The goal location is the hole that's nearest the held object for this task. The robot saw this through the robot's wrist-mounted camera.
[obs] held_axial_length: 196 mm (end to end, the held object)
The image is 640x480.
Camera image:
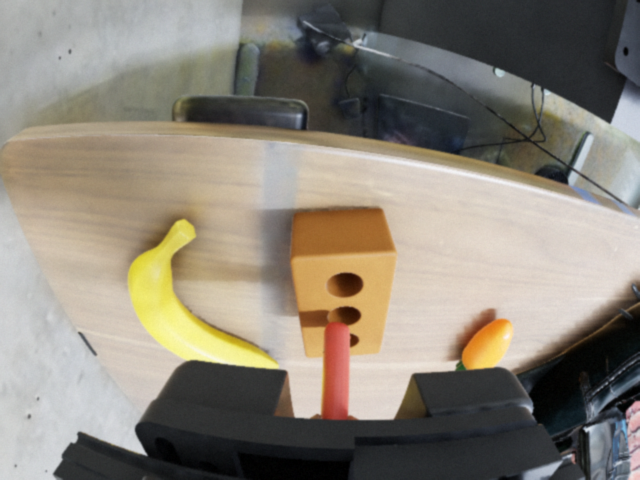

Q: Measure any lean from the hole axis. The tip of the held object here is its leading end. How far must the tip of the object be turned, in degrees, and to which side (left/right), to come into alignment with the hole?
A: 9 degrees, left
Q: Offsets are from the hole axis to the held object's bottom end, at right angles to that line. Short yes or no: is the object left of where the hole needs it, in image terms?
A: Yes
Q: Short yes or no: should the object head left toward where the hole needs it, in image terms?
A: No
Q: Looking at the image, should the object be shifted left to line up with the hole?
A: No
